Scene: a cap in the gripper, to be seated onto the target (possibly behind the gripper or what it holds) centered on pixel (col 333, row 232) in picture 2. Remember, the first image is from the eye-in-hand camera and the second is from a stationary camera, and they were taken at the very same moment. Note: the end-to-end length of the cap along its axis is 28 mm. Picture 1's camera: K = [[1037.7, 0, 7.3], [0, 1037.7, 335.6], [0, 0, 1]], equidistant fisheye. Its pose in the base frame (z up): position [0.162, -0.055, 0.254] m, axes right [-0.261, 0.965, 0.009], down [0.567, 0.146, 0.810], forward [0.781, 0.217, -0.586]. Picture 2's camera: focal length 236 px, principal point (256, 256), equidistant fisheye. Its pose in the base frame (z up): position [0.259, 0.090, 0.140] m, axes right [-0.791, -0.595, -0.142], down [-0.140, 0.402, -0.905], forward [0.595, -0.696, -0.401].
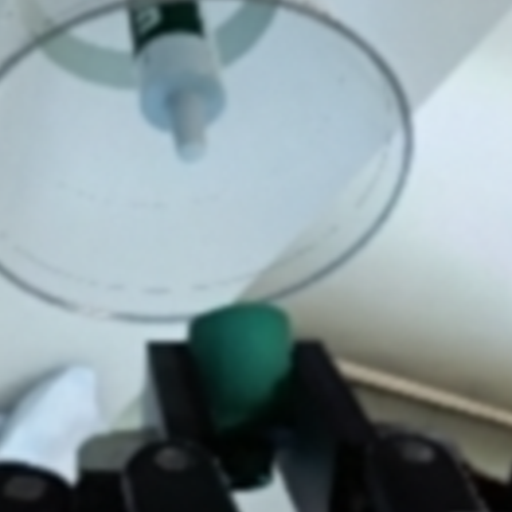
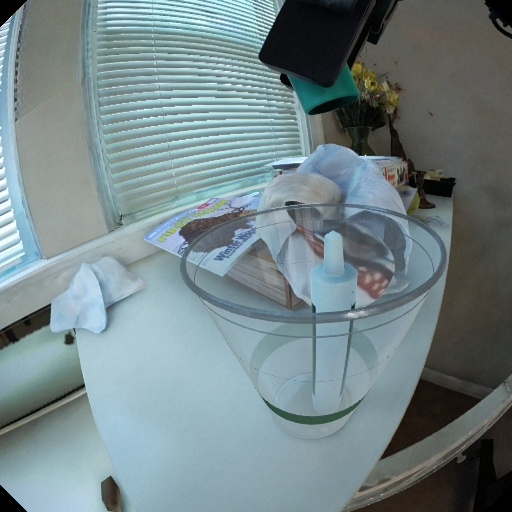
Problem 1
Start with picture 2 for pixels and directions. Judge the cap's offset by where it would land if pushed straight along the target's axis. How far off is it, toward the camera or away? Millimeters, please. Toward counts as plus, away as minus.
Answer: +2 mm
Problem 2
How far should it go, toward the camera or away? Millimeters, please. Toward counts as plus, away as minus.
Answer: -2 mm
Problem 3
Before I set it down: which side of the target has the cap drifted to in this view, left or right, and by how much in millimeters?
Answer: Right, 3 millimeters
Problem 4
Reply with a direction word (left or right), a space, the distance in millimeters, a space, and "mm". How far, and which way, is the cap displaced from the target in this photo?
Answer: right 3 mm
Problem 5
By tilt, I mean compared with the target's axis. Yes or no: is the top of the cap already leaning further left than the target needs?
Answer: yes
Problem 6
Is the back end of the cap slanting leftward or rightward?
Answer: It slants leftward.
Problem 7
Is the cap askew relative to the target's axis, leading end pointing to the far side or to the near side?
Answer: Near side
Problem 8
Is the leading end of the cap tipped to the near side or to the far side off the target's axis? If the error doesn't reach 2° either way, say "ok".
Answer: Near side
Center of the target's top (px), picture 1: (193, 157)
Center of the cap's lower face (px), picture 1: (237, 322)
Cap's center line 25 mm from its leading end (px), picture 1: (242, 469)
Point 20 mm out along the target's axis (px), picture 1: (207, 235)
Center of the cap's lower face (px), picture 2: (333, 106)
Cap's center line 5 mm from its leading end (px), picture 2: (327, 92)
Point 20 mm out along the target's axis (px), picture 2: (329, 174)
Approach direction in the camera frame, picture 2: [0.14, 0.91, 0.40]
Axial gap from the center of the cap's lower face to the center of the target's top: 42 mm
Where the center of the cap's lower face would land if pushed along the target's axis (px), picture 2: (342, 234)
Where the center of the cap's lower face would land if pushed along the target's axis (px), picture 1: (204, 144)
